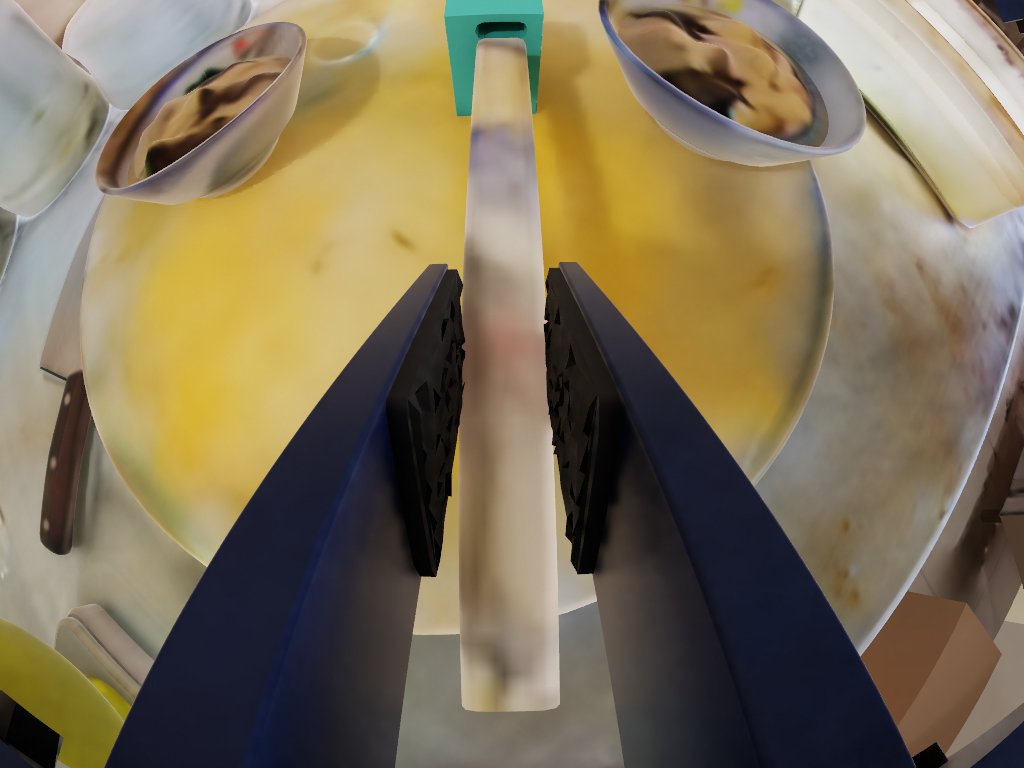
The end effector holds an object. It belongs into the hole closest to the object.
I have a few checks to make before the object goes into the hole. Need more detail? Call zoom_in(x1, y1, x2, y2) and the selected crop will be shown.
zoom_in(420, 0, 630, 210)
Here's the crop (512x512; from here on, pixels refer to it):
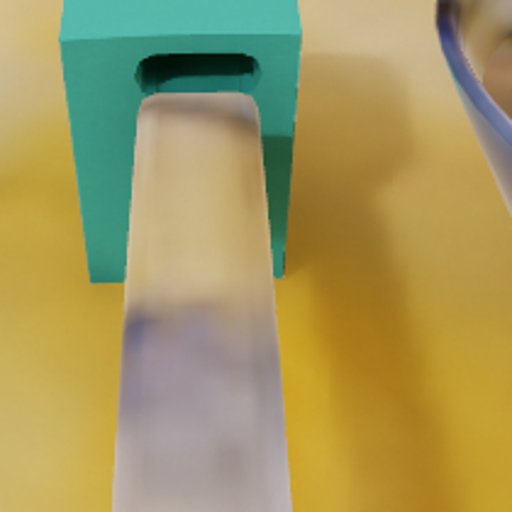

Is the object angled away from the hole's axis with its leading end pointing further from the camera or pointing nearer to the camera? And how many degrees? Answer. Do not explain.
further, 8°

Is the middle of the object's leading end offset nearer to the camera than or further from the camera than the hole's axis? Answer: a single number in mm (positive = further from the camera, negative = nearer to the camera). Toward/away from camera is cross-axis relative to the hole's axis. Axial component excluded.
-3

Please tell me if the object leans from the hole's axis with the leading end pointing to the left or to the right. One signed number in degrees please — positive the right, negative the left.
1

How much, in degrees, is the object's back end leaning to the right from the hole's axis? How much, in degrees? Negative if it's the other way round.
-1
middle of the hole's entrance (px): [198, 74]
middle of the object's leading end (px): [198, 110]
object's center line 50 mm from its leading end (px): [199, 296]
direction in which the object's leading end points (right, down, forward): [-0.02, -0.94, 0.34]
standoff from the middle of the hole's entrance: 15 mm
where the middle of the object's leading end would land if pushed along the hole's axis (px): [196, 61]
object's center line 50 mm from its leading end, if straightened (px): [204, 337]
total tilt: 8°
